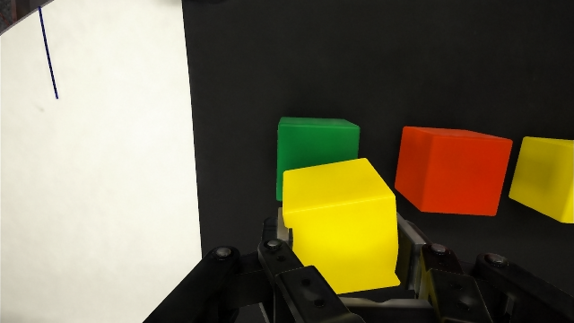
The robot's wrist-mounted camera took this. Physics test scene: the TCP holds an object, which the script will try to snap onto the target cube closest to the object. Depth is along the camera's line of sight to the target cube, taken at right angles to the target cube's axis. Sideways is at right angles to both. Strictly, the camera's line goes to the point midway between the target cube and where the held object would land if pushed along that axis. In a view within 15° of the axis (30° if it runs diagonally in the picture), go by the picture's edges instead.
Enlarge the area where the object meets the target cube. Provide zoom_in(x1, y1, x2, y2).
zoom_in(190, 53, 460, 323)
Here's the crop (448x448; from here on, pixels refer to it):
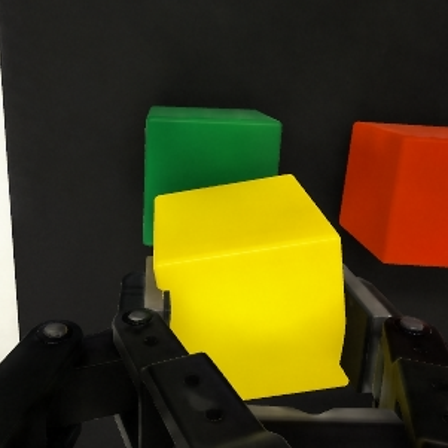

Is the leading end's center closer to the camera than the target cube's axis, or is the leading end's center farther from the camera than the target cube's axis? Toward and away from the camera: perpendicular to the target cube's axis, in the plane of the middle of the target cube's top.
Farther

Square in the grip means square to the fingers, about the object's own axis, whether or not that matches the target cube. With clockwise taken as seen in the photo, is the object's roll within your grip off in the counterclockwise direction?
Yes

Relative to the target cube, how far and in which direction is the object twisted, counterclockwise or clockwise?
It's twisted 12.1° counterclockwise.

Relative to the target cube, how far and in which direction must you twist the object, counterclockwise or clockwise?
Twist it 12.1° clockwise.

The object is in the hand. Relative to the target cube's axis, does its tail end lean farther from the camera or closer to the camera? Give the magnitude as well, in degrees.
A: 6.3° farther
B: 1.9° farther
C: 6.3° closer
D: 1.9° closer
A

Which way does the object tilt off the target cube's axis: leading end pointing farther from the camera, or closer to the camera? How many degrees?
Closer, 6.3°
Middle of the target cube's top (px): [210, 186]
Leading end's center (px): [231, 245]
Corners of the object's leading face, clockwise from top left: [153, 194], [292, 171], [303, 292], [176, 312]
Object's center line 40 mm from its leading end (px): [250, 308]
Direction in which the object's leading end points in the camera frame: [-0.01, -0.34, 0.94]
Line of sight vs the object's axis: 28.4°
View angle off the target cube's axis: 14.8°
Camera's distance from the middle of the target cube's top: 18.5 cm
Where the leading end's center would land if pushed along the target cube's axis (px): [229, 239]
